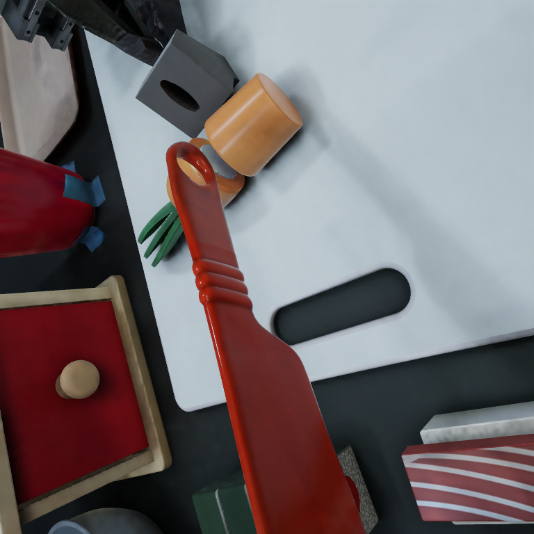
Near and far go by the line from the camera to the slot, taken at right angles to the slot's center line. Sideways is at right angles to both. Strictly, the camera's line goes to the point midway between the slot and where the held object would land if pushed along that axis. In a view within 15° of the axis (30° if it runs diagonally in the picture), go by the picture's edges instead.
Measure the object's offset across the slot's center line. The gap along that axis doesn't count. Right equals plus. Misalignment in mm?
8 mm

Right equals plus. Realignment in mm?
-8 mm

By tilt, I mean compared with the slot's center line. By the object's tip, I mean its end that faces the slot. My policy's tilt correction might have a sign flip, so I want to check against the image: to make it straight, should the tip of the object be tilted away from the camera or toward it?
The tip should be tilted away from the camera.

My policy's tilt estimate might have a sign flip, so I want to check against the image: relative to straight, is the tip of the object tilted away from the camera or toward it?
The tip is tilted toward the camera.

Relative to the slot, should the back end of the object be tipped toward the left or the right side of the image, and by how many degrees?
Toward the left side, 21 degrees

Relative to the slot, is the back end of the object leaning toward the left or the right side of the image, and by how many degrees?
Toward the right side, 21 degrees

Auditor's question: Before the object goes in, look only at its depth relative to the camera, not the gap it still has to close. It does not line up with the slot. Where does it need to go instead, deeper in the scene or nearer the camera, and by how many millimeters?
Deeper in the scene, 12 mm

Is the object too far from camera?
No
